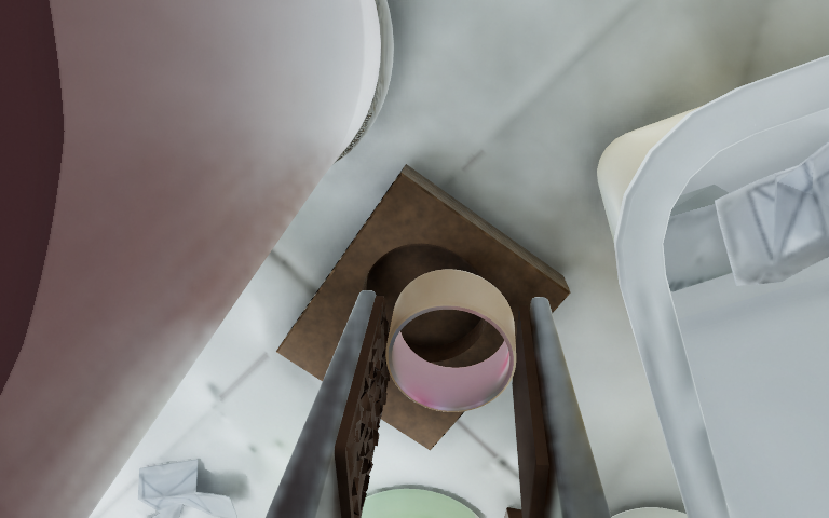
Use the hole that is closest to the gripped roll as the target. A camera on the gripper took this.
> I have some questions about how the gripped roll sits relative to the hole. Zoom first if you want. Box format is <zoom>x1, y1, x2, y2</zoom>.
<zoom>320, 90, 670, 440</zoom>
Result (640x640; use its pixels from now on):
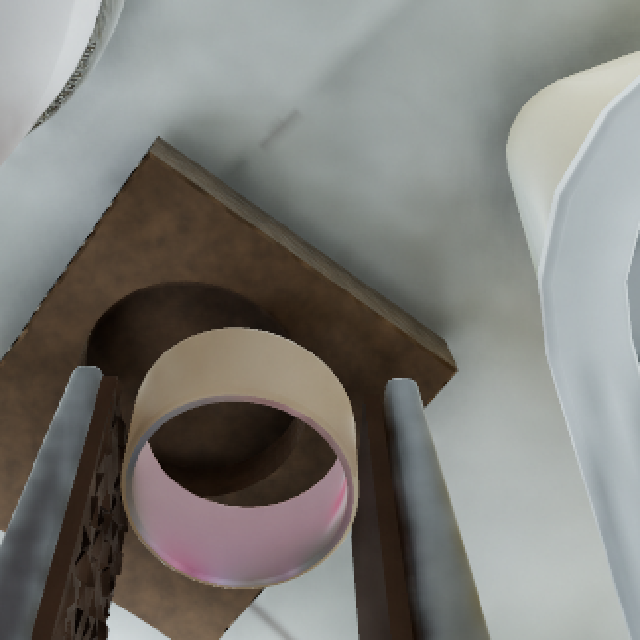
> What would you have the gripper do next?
Tilt the gripped roll's back end 7° nearer to the camera, pivoting on its leading end. Shift the gripped roll 8 mm to the left and 2 mm further from the camera. Then slide it straight in.
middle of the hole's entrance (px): [192, 392]
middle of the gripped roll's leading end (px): [244, 424]
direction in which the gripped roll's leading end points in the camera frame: [0.09, -0.44, 0.89]
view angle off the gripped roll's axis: 32°
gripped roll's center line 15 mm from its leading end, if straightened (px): [241, 475]
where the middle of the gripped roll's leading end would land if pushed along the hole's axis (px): [246, 385]
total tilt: 7°
